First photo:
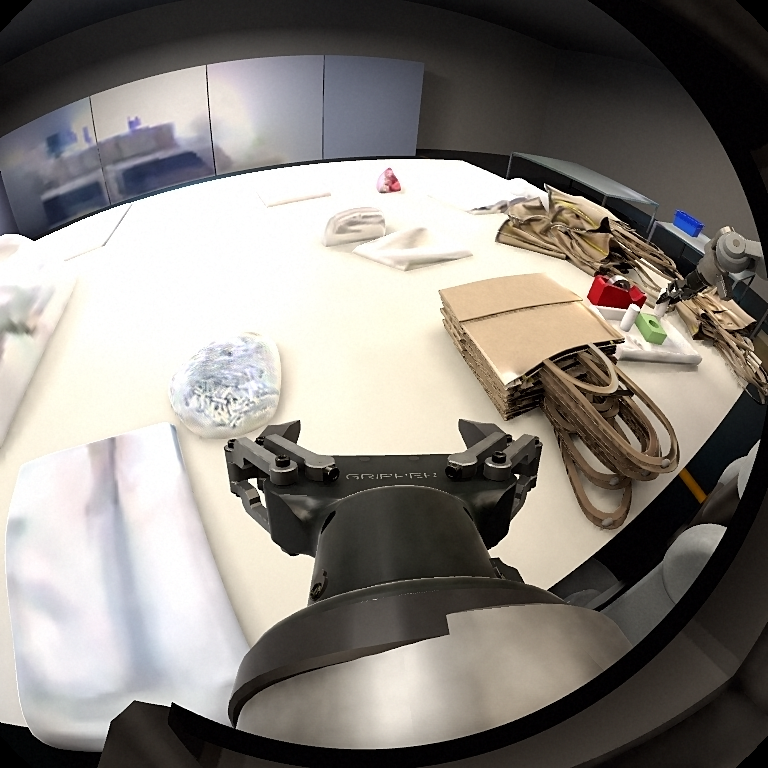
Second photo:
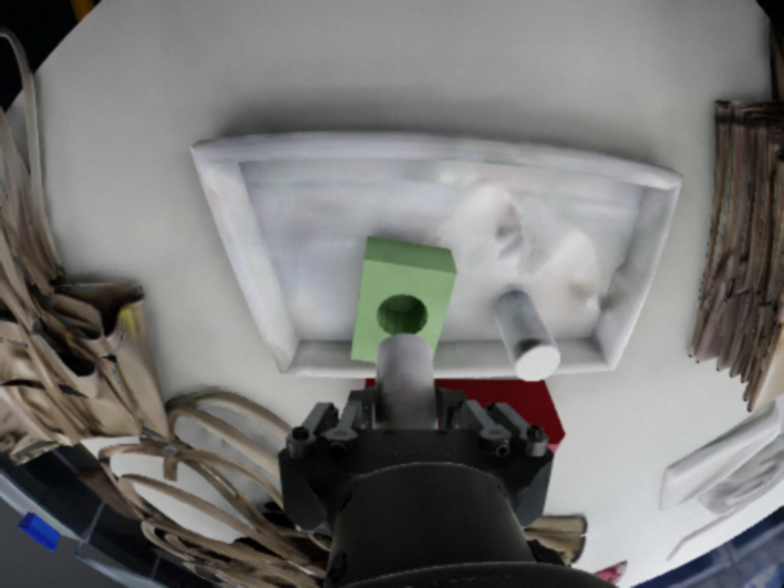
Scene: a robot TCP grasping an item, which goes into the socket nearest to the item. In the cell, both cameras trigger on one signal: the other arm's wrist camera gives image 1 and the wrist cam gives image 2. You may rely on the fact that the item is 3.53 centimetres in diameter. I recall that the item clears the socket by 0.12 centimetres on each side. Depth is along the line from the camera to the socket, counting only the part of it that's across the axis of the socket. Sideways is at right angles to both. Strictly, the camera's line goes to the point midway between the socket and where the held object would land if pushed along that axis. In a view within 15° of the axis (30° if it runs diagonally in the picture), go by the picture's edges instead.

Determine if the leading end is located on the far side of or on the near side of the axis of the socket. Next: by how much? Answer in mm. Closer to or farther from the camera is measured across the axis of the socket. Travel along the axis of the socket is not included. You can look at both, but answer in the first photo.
far side, 0.8 mm
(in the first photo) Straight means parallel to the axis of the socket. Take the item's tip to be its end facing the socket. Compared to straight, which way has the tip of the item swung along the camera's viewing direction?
Toward the camera
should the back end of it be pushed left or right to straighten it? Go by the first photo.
right
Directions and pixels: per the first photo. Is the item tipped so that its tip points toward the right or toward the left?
Its tip points toward the right.
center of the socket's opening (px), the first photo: (653, 324)
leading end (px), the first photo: (658, 314)
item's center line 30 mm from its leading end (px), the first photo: (661, 305)
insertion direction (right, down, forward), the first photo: [-0.06, 0.68, 0.73]
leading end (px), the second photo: (403, 349)
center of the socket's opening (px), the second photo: (402, 316)
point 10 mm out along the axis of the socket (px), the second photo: (402, 324)
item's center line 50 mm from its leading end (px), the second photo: (405, 414)
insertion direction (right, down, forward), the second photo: [0.01, -0.52, 0.86]
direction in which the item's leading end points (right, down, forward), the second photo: [0.00, -0.65, 0.76]
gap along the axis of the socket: 34.8 mm
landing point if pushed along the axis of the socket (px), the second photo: (403, 319)
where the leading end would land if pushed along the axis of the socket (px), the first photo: (653, 323)
